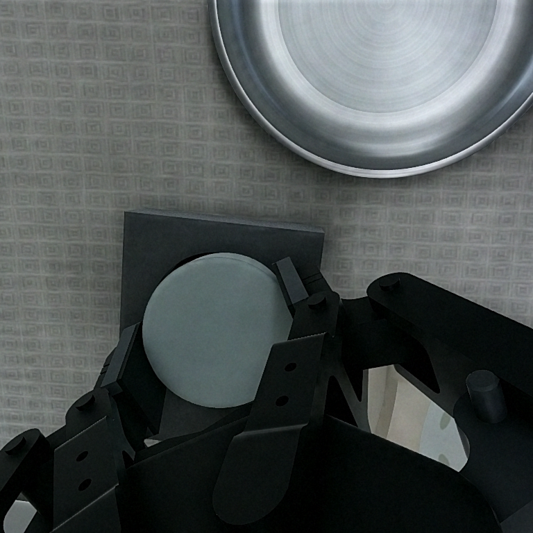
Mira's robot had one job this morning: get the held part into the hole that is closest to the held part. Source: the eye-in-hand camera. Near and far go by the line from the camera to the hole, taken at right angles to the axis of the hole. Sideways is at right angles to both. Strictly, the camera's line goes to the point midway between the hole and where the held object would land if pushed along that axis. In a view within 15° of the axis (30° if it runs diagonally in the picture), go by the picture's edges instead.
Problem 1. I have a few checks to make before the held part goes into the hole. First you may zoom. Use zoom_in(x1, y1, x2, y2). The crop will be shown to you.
zoom_in(50, 150, 360, 460)
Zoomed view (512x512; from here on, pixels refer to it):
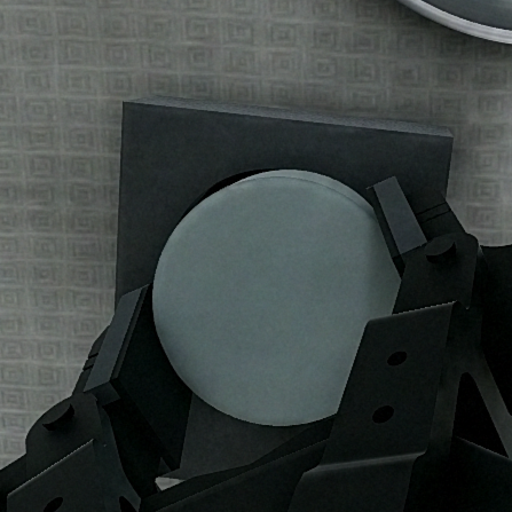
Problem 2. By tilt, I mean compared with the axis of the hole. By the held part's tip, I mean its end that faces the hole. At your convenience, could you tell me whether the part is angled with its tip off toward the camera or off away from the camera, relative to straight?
Away
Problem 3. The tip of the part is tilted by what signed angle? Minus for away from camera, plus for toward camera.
-6°
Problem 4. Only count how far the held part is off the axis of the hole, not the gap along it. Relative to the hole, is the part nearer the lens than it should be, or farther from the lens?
Nearer
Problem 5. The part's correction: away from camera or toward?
Away from the camera.
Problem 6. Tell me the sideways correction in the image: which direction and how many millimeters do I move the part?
Left, 4 mm
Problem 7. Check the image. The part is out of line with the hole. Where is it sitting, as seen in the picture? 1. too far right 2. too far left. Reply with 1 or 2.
1
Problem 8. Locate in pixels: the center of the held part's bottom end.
(289, 280)
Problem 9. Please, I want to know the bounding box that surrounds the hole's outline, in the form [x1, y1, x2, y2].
[166, 169, 382, 378]
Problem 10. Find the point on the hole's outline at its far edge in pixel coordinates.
(228, 367)
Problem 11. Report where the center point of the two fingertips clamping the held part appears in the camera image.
(278, 278)
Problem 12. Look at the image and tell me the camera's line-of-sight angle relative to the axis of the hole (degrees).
20
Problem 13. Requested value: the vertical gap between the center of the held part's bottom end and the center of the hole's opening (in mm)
9
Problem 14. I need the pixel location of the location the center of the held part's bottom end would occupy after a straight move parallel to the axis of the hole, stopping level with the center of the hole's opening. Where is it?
(294, 269)
